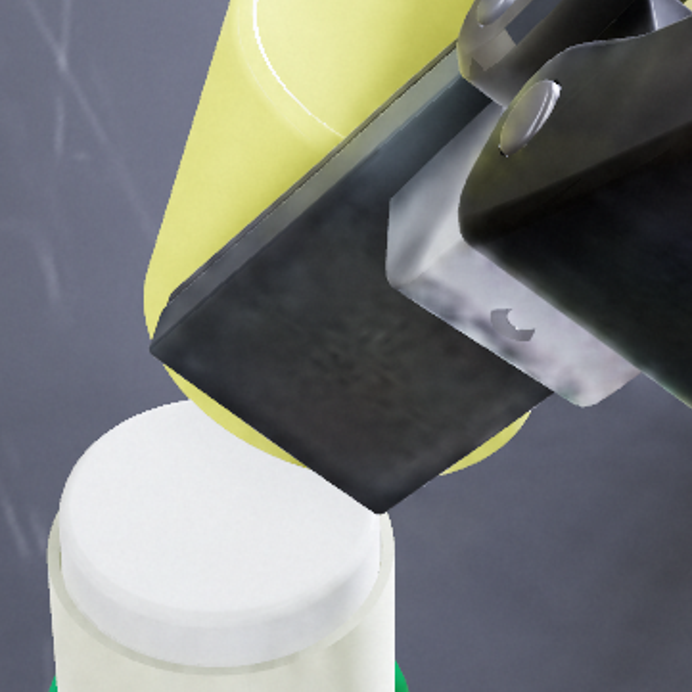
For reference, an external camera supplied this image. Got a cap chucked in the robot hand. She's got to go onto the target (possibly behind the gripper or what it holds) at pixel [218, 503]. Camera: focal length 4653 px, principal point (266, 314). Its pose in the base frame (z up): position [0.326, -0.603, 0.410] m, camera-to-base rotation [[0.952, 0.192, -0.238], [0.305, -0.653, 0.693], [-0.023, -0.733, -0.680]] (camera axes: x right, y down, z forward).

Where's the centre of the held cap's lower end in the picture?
(343, 330)
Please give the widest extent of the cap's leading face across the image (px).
408 px
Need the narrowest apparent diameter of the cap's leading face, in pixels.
278 px
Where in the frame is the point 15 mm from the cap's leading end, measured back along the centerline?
(392, 186)
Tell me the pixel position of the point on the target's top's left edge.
(56, 507)
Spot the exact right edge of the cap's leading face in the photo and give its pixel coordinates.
(540, 360)
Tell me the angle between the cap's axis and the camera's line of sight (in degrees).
46.9°
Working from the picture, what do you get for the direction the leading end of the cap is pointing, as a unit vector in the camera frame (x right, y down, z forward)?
[-0.22, 0.69, 0.68]
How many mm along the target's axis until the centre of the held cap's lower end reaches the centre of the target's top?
19 mm
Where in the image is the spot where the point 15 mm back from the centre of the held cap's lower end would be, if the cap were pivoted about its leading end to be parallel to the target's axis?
(340, 178)
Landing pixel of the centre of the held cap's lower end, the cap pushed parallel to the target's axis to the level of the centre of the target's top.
(345, 509)
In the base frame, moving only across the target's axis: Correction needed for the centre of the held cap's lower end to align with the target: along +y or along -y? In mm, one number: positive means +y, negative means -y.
-2
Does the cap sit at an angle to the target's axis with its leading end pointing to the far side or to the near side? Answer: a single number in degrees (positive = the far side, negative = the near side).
2.0
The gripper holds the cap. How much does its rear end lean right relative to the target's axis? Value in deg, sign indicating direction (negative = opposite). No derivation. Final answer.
14.3
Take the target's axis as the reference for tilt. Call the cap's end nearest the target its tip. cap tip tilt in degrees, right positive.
-14.3
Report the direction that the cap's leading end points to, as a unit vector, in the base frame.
[-0.24, -0.05, -0.97]
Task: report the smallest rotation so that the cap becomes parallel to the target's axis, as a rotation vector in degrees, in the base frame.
[3, -14, 0]
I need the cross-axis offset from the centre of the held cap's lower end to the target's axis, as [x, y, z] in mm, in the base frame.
[-9.6, -2.1, 0.0]
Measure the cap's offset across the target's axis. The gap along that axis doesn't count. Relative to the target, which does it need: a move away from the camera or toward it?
away
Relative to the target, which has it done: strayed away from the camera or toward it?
toward
